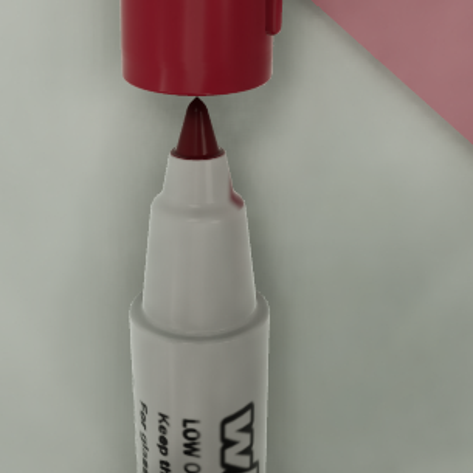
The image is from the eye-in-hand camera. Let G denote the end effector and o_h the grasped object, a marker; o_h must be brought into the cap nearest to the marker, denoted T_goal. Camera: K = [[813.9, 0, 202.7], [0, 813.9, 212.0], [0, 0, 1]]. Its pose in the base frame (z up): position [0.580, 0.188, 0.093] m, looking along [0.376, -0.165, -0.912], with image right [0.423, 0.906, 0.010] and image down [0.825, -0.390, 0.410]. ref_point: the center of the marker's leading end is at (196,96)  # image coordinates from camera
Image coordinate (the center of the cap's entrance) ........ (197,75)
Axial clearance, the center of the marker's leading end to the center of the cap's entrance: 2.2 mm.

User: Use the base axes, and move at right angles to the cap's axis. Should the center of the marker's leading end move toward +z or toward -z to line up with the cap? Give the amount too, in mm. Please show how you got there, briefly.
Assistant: Move to the right ≈ 0.0 mm, along [0.43, 0.90, 0.00]
Move further from the camera ≈ 0.0 mm, along [0.00, 0.01, -1.00]
z: 0.0 × 0.0 + 0.0 × -1.0 = 0.0 mm
Answer: 0.0 mm

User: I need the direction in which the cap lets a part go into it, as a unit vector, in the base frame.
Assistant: [-0.90, 0.43, 0.01]

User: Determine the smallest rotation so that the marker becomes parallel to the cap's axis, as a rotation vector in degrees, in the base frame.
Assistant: [1, 2, -1]

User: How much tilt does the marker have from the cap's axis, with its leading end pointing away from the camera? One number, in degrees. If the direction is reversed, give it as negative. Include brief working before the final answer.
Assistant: Leading end at (196,96)
30 mm back along its center line: (199,342)
If it were straight, that would be at (196,337)
The difference has a component of 6.0 px nearer to the camera
At about 4.66 px/mm, that's 6.0 / 4.66 = 1.3 mm
Its rear end leans asin(1.3 / 30) = 2° that way, so its leading end points further from the camera
Answer: 2
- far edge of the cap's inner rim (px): (197,59)
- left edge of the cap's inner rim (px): (130,75)
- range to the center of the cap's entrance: 8.6 cm
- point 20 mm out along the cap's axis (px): (196,246)
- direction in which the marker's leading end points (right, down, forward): [-0.01, -0.93, -0.38]
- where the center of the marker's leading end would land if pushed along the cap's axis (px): (196,75)
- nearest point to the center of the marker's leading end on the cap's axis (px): (197,95)
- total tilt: 3 degrees
